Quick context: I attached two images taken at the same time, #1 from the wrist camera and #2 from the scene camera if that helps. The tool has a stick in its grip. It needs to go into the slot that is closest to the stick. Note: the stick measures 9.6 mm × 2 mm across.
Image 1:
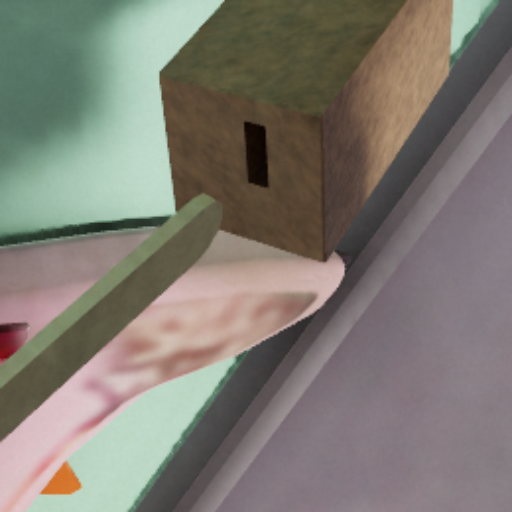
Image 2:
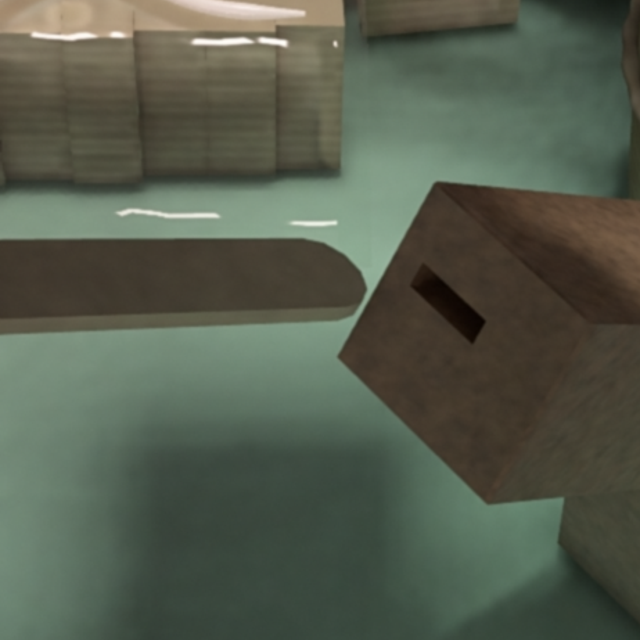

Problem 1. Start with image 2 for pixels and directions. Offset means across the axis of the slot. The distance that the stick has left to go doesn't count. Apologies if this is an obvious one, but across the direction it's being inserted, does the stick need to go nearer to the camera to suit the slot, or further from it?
nearer

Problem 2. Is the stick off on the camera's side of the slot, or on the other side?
the other side

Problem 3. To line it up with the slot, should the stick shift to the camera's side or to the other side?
the camera's side

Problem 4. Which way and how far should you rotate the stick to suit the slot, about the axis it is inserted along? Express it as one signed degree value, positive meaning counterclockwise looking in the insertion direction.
+10°

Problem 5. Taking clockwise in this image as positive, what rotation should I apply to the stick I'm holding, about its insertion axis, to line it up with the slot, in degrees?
-10°

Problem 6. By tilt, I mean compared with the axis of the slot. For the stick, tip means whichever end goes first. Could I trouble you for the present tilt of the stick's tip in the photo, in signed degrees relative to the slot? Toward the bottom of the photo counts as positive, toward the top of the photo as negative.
-3°

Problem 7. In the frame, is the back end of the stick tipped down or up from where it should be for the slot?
down

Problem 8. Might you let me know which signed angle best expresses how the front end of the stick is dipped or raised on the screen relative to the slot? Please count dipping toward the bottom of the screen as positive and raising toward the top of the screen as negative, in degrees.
-3°

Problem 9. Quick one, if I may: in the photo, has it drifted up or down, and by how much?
Up, 2.3 mm

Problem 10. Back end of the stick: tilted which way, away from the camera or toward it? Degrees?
Away from the camera, 8°

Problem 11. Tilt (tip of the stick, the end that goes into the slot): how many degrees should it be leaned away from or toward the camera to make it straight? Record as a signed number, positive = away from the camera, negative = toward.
8°

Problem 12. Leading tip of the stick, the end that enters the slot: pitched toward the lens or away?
Toward the lens
